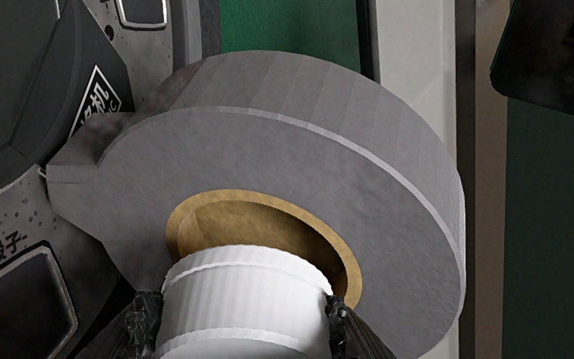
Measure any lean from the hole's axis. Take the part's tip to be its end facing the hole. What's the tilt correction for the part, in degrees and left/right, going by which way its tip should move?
15° right
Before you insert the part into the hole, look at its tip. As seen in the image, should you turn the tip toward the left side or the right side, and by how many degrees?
The right side, 15 degrees
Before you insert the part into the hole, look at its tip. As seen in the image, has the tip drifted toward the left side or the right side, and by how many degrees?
The left side, 15 degrees
